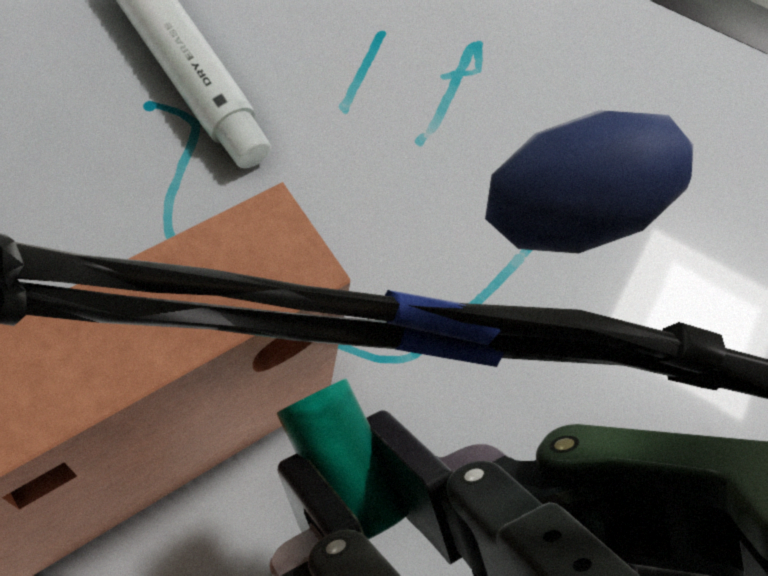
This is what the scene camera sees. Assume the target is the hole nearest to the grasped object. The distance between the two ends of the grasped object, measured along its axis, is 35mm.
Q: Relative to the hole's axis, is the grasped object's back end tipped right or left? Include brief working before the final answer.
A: Leading end at (311, 395)
30 mm back along its center line: (367, 510)
If it were straight, that would be at (381, 502)
The difference has a component of 16.0 px left
At about 4.37 px/mm, that's 16.0 / 4.37 = 3.7 mm
Its back end leans asin(3.7 / 30) = 7° that way, so its leading end points right
So: Left

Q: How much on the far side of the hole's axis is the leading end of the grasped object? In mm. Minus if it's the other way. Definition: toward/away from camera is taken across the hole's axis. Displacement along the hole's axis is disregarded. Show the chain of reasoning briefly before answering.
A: Leading end at (311, 395), hole at (288, 345)
Gap along the axis ≈ 11.2 mm
Pushed straight in, it lands at (286, 356)
Its miss has a component of 8.3 px away from the camera
Scale that way ≈ 1.21 px/mm
Offset = 8.3 / 1.21 = 6.9 mm
So: 6.9

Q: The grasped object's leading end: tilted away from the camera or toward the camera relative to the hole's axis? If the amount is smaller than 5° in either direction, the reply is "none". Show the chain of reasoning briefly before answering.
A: If it were straight, the grasped object would be seen about 76° from end-on
It's seen about 90° from end-on
Its back end leans 90 - 76 = 14° away from the camera, so its leading end points toward the camera
So: Toward

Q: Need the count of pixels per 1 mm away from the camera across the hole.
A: 1.3

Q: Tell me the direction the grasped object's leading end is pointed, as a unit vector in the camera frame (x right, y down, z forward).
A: [-0.45, -0.89, 0.08]

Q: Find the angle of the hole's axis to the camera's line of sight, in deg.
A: 73
